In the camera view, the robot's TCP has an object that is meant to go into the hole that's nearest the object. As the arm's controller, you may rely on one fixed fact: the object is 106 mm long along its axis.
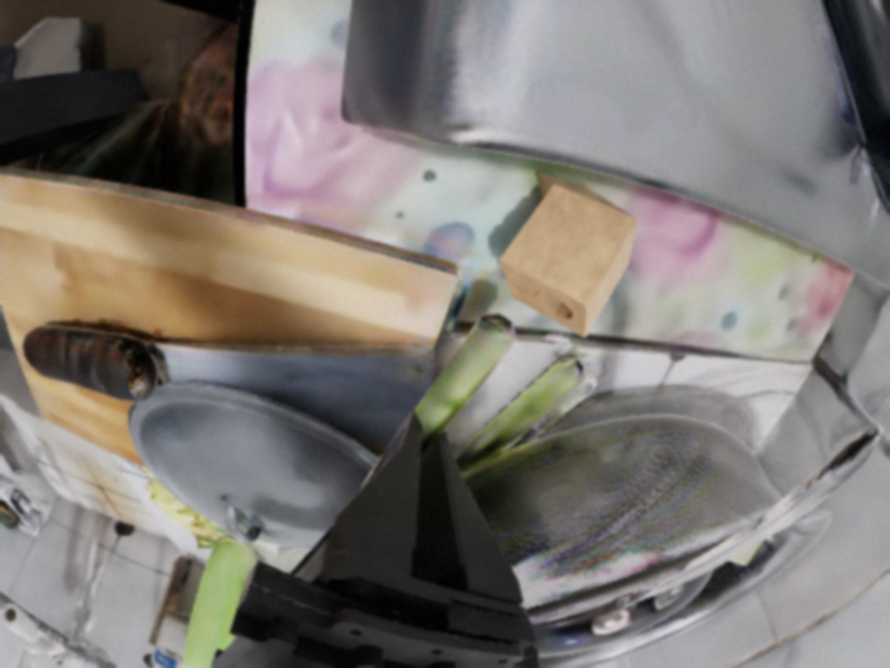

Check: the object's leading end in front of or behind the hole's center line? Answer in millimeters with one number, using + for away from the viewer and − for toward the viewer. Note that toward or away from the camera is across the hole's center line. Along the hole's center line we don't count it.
8
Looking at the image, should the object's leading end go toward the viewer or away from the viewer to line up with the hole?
toward
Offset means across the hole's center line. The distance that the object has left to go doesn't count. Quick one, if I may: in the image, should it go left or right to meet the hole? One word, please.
right
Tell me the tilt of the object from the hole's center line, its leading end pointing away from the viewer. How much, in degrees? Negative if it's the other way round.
-15
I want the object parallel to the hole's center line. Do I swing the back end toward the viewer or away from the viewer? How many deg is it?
toward, 15°
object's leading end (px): (506, 317)
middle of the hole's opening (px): (553, 304)
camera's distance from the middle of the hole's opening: 14.0 cm
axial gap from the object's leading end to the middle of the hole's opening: 12 mm
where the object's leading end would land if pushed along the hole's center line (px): (523, 292)
